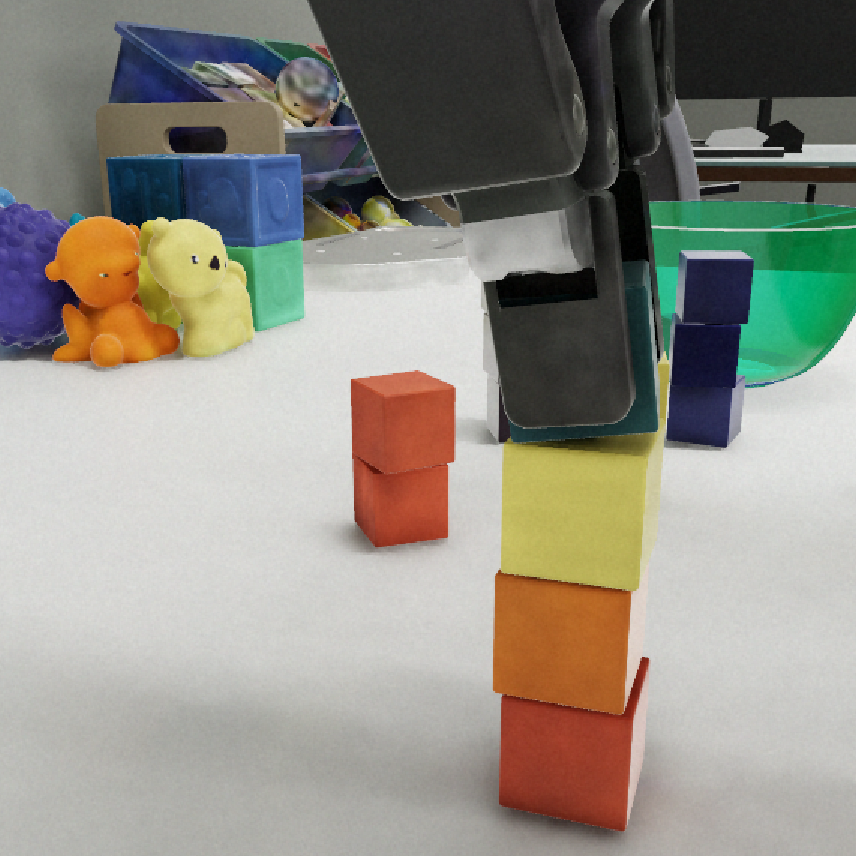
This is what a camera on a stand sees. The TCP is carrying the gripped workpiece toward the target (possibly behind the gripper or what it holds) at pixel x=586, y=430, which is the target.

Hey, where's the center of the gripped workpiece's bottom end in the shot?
(588, 415)

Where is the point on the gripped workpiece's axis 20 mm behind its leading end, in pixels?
(577, 309)

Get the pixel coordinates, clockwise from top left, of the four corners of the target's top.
(534, 406), (666, 417), (647, 457), (500, 443)

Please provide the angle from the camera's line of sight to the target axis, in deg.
73 degrees

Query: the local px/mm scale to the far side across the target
1.5

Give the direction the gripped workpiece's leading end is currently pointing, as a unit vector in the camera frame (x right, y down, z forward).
[0.16, 0.93, 0.34]

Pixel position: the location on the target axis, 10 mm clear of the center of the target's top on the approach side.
(589, 377)

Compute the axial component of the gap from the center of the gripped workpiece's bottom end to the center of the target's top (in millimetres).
3 mm

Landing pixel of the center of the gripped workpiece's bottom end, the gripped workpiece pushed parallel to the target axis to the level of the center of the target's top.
(587, 430)

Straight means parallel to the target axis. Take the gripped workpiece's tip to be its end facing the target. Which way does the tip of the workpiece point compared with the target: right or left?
Right

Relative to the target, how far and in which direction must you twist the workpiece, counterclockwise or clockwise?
Twist it 7° clockwise.

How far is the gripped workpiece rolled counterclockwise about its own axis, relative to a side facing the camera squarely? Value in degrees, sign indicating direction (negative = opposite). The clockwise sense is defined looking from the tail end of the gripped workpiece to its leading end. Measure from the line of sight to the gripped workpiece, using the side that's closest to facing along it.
-6

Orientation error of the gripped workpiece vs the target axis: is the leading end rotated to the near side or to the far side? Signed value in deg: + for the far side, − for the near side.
3

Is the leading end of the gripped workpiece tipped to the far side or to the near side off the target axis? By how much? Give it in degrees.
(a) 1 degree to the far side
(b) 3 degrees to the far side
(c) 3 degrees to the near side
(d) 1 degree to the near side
b
